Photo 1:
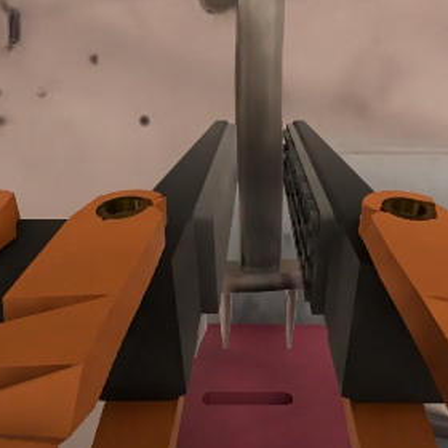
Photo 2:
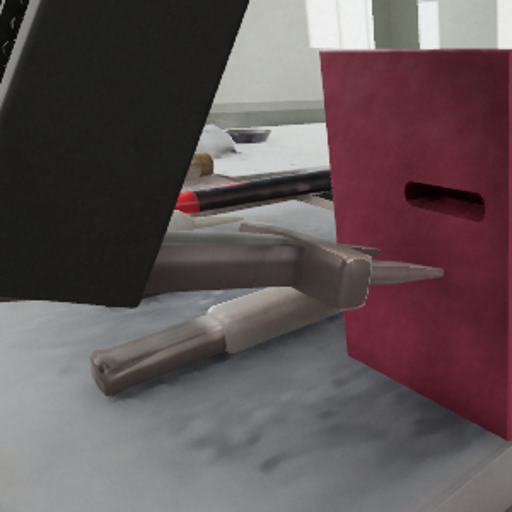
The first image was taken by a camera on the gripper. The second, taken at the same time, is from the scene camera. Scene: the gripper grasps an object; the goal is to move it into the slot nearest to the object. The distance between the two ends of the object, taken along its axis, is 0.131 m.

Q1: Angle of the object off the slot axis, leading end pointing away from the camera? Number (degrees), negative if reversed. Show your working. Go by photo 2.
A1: If it were straight, the object would be seen about 54° from end-on
It's seen about 48° from end-on
Its back end leans 54 - 48 = 6° towards the camera, so its leading end points away from the camera
Answer: 6
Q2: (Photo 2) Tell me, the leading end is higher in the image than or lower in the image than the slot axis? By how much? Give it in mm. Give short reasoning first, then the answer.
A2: Leading end at [409, 261], slot at [442, 199]
Gap along the axis ≈ 9.6 mm
Pushed straight in, it lands at [436, 252]
Its miss has a component of 49.1 px down in the image
Scale that way ≈ 3.72 px/mm
Offset = 49.1 / 3.72 = 13.2 mm
Answer: 13.2 mm lower
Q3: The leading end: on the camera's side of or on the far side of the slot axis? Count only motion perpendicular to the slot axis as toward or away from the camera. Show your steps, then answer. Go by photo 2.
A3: Photo 2: leading end at [409, 261], slot at [442, 199]
Photo 1: leading end at [257, 347], slot at [247, 398]
Let g be the gap along the axis, d the offset away from photo 2's camera, and s the offset downward in photo 2
s ≈ 13.2 mm
In photo 2 it looks 12.3 mm out along the axis: 0.75 g + 0.66 d - 0.04 s = 12.3
In photo 1 it looks 3.6 mm across the axis (right is positive): 0.94 d - 0.34 s = 3.6
Solving: g = 9.5 mm, d = 8.6 mm
Answer: far side
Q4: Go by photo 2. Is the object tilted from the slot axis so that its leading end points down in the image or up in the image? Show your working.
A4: Leading end at [409, 261]
50 mm back along its center line: [205, 264]
If it were straight, that would be at [206, 328]
The difference has a component of 62.5 px up in the image
At about 5.26 px/mm, that's 62.5 / 5.26 = 11.9 mm
Its back end leans asin(11.9 / 50) = 14° that way, so its leading end points down in the image
Answer: down
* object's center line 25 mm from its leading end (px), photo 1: [256, 288]
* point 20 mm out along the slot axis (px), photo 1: [247, 336]
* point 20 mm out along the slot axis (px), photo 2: [380, 214]
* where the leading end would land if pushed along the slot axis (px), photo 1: [256, 373]
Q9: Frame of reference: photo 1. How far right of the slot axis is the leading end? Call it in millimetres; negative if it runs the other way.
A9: 3.3
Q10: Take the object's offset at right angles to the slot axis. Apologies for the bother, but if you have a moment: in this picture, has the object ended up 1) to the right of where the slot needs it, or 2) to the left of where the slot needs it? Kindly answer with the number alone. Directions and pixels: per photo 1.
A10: 1
